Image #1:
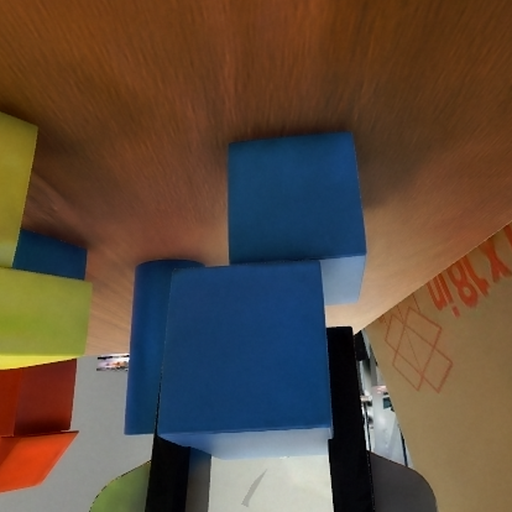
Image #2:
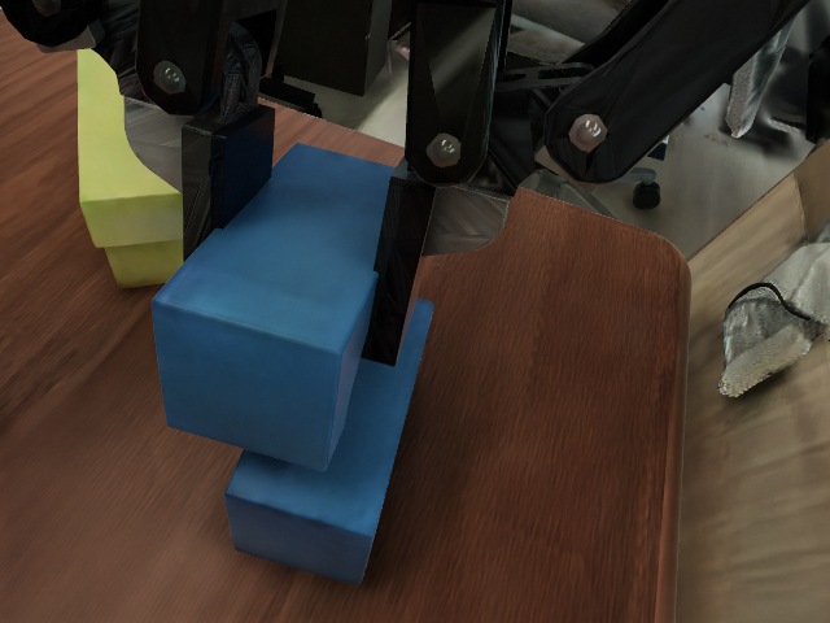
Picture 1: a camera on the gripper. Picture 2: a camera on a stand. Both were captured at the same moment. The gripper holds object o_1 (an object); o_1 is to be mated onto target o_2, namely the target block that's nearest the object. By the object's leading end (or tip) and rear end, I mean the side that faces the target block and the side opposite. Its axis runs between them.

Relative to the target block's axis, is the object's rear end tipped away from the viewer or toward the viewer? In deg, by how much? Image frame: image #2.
Away, 9°

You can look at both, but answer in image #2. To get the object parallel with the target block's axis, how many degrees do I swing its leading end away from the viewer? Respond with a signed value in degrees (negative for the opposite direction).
9

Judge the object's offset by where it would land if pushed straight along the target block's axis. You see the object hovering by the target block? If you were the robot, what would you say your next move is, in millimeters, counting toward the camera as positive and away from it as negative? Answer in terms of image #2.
+7 mm

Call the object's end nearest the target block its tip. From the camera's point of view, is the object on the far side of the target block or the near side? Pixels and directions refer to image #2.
The far side

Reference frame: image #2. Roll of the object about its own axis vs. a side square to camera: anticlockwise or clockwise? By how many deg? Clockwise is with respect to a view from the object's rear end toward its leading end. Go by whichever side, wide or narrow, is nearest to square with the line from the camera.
Clockwise, 17°

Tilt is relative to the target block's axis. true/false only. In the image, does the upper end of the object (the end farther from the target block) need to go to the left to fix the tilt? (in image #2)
true

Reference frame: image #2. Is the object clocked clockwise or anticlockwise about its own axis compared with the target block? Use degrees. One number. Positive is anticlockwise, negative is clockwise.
-1
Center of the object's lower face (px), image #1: (263, 310)
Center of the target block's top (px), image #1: (306, 288)
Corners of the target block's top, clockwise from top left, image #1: (226, 266), (369, 254), (359, 303), (265, 310)
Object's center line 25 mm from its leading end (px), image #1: (264, 426)
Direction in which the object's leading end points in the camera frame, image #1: [-0.04, -0.83, 0.56]
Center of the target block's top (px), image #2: (345, 383)
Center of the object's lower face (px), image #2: (304, 340)
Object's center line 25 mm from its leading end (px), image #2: (312, 241)
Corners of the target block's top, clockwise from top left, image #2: (323, 270), (437, 300), (375, 538), (219, 496)
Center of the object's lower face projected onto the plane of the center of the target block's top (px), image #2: (304, 355)
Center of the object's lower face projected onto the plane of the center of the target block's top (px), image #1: (262, 288)

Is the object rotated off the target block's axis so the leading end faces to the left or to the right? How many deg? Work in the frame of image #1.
Right, 1°

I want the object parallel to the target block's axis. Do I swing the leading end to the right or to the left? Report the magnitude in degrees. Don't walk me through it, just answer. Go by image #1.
Left, 1°
